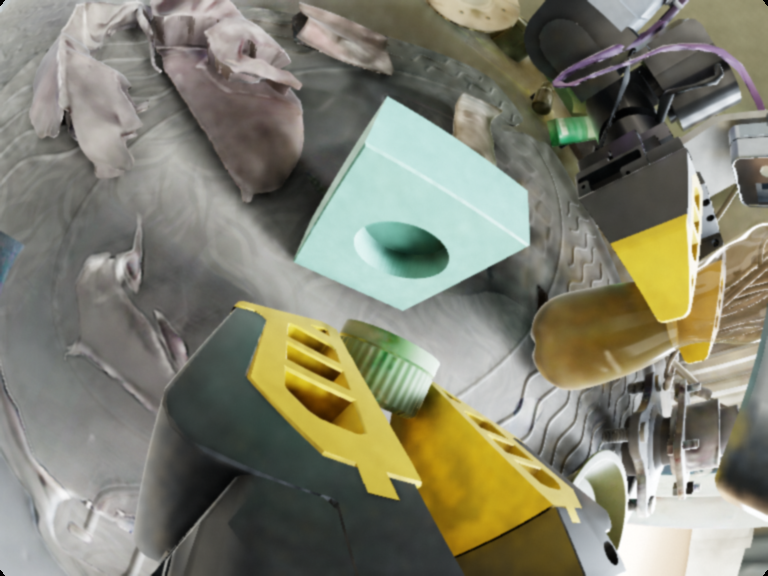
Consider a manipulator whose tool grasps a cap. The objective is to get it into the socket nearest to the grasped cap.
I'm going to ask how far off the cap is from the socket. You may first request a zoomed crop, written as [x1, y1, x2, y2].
[300, 170, 580, 450]
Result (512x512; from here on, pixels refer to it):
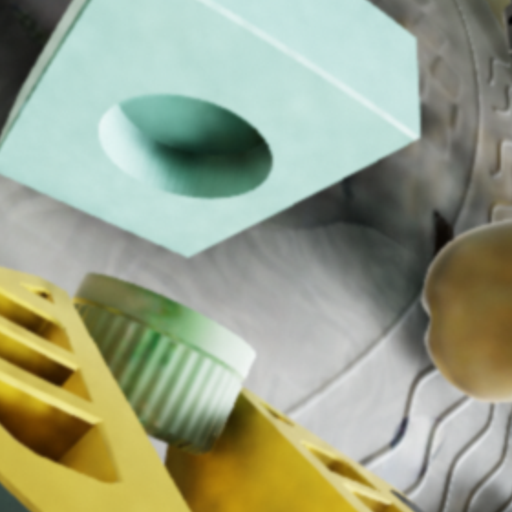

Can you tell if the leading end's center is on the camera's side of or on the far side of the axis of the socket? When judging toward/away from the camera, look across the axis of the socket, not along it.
far side

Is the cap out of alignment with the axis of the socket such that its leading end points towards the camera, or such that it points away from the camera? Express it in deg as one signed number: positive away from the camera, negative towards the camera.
-8

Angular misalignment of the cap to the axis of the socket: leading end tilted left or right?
right
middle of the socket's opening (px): (184, 152)
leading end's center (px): (168, 318)
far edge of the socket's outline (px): (175, 194)
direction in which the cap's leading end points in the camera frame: [0.43, -0.85, 0.31]
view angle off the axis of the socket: 57°
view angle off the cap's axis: 80°
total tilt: 14°
